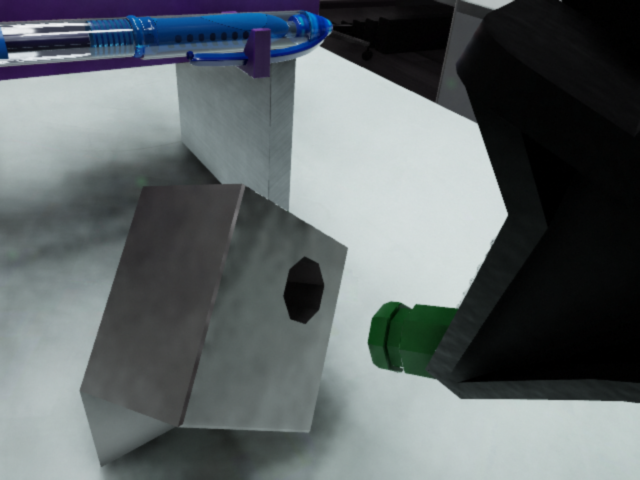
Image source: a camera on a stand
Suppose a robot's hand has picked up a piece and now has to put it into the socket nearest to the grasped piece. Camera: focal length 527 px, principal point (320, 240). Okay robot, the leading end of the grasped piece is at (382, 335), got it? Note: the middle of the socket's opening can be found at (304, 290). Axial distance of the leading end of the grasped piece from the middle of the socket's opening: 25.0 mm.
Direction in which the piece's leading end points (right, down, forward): [-0.81, -0.03, 0.58]
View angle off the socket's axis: 54°
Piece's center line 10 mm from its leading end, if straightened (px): (418, 341)
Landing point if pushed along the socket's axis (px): (305, 322)
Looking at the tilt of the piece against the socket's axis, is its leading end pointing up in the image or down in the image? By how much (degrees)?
Down, 1°
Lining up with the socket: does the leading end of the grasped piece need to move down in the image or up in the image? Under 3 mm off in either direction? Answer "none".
Up
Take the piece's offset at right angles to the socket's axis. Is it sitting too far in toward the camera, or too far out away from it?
Too far out away from it
